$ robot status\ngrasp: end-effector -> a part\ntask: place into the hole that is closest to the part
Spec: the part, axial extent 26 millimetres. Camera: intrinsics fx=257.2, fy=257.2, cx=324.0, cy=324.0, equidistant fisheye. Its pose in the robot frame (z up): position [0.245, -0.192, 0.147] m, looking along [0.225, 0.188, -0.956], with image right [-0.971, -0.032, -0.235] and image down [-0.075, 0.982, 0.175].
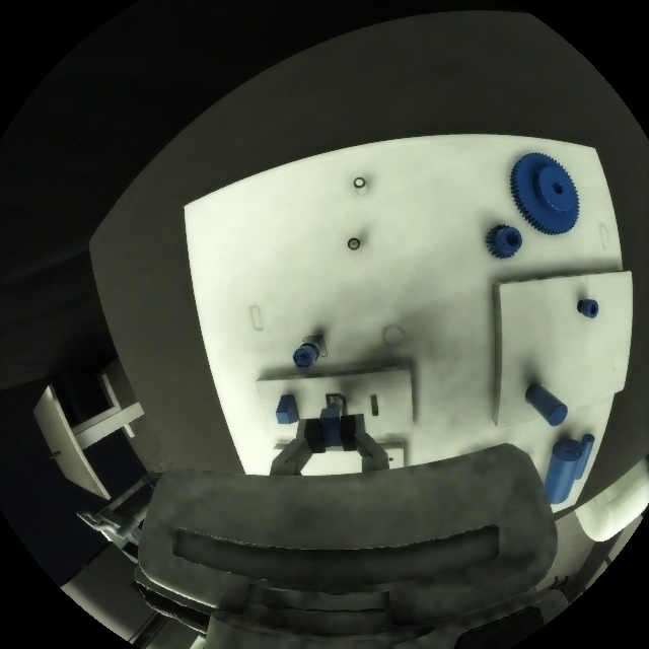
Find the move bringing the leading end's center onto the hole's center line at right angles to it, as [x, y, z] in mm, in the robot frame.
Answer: [0.6, 0.2, 0.0]

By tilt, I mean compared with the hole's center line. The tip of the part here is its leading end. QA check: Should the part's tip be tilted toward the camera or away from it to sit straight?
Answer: The tip should be tilted 5.0° toward the camera.

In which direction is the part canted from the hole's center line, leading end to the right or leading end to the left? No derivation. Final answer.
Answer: Left

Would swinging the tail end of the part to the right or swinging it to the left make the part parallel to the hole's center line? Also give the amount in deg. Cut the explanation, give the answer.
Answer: 5.6° left

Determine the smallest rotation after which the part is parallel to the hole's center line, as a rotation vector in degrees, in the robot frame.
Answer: [-3, 7, 0]
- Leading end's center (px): (335, 414)
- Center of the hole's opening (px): (337, 407)
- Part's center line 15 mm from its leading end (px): (333, 424)
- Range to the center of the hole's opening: 19.1 cm
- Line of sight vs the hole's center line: 30.5°
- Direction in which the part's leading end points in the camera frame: [0.12, -0.13, 0.99]
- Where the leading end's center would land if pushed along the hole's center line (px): (338, 407)
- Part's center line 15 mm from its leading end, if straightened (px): (330, 425)
